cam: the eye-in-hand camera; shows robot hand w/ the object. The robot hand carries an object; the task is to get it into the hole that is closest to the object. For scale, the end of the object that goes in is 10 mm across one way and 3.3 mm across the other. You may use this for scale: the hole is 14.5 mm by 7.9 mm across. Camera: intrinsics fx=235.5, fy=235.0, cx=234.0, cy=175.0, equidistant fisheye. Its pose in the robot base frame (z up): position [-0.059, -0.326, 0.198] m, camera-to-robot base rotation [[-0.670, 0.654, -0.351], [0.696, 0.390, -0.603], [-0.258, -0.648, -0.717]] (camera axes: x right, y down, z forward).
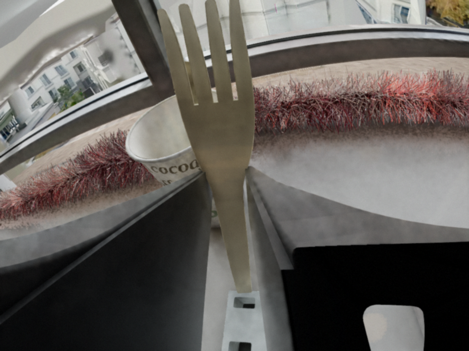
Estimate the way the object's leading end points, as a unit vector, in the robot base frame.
[0.22, 0.00, -0.97]

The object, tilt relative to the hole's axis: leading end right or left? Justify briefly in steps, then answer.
Leading end at (244, 290)
50 mm back along its center line: (237, 249)
If it were straight, that would be at (220, 266)
The difference has a component of 15.8 px right
At about 2.07 px/mm, that's 15.8 / 2.07 = 7.6 mm
Its rear end leans asin(7.6 / 50) = 9° that way, so its leading end points left
Answer: Left

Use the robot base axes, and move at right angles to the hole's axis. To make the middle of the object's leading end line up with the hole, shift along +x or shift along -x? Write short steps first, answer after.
Move right ≈ -2.1 mm, along [-0.69, 0.72, 0.00]
Move toward the bottom of the picture ≈ 6.4 mm, along [0.72, 0.69, 0.00]
x: -2.1 × -0.69 + 6.4 × 0.72 = 6.1 mm
Answer: +x

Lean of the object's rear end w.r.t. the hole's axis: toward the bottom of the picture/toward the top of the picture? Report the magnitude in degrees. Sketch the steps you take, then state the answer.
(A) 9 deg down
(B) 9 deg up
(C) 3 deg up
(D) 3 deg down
Leading end at (244, 290)
50 mm back along its center line: (237, 249)
If it were straight, that would be at (220, 266)
The difference has a component of 15.8 px toward the top of the picture
At about 1.94 px/mm, that's 15.8 / 1.94 = 8.1 mm
Its rear end leans asin(8.1 / 50) = 9° that way, so its leading end points toward the bottom of the picture
Answer: B

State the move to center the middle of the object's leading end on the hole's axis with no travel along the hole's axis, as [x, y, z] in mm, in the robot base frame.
[6.1, 3.0, 0.0]

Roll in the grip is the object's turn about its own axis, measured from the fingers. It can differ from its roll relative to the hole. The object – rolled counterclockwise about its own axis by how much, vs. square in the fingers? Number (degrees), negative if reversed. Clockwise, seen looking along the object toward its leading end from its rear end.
0

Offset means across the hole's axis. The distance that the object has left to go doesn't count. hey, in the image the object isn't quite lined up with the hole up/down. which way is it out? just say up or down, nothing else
up

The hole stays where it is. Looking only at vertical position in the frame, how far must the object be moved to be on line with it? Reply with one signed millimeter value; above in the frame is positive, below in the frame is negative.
-6.4 mm

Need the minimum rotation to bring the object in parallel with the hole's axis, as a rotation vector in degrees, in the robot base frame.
[0, 13, 0]

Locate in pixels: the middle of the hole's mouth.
(244, 302)

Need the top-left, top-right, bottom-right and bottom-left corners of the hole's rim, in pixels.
(234, 296), (255, 297), (254, 308), (233, 307)

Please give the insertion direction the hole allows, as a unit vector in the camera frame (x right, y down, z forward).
[0.26, 0.65, 0.72]

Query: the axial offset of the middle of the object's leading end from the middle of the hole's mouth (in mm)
7.6 mm

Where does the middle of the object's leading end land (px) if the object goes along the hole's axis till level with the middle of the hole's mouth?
(247, 293)

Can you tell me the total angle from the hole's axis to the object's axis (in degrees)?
13 deg
